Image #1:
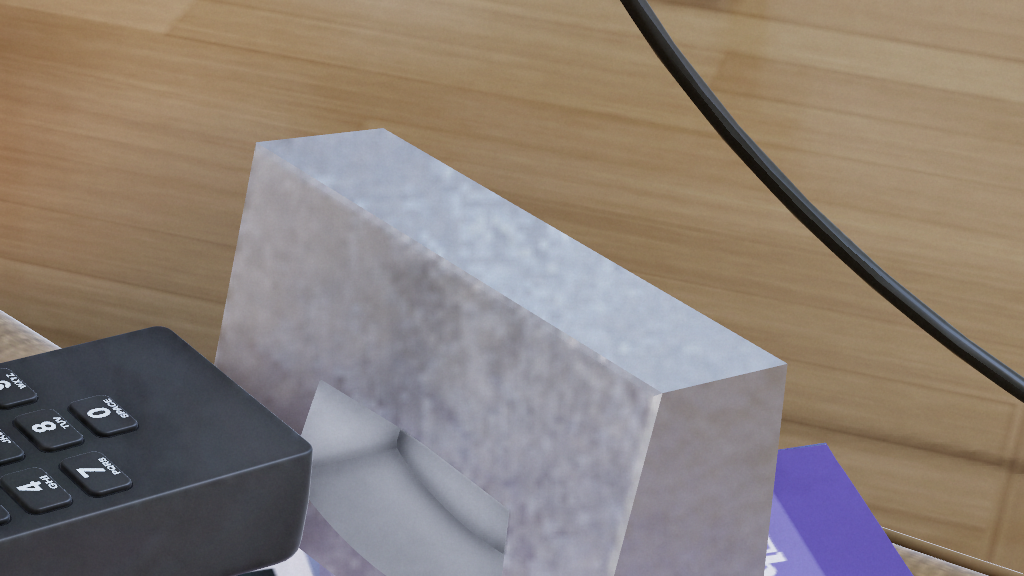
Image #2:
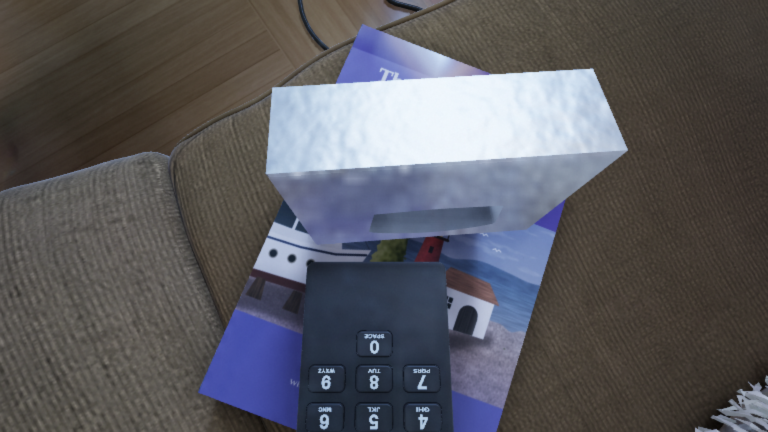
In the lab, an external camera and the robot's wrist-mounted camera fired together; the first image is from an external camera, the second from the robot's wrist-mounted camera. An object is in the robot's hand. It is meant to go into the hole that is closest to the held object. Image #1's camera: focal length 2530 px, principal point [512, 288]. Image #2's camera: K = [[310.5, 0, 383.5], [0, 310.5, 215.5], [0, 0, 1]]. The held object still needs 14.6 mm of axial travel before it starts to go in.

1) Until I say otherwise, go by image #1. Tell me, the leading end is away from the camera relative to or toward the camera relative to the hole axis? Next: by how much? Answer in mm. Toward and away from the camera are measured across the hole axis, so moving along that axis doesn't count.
away, 17 mm

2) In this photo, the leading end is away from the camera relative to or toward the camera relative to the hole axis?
away

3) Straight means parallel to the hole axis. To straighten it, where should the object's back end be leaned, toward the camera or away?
It should be leaned toward the camera.

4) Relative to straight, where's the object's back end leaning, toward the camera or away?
It's leaning away from the camera.

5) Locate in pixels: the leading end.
[237, 443]

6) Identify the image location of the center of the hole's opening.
[397, 505]

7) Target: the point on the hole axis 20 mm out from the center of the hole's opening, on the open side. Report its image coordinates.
[298, 530]

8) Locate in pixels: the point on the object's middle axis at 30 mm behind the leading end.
[67, 488]

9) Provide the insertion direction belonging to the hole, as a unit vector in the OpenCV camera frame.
[0.70, -0.13, 0.70]

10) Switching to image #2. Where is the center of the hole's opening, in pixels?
[434, 221]

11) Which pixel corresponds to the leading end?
[377, 263]

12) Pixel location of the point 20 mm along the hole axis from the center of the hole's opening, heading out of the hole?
[442, 275]

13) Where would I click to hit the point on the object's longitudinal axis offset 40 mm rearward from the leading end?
[376, 393]

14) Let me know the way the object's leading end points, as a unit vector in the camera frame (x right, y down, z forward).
[0.00, -0.96, 0.27]

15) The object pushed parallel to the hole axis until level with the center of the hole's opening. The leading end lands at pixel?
[374, 223]

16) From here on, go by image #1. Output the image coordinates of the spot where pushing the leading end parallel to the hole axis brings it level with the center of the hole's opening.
[309, 427]
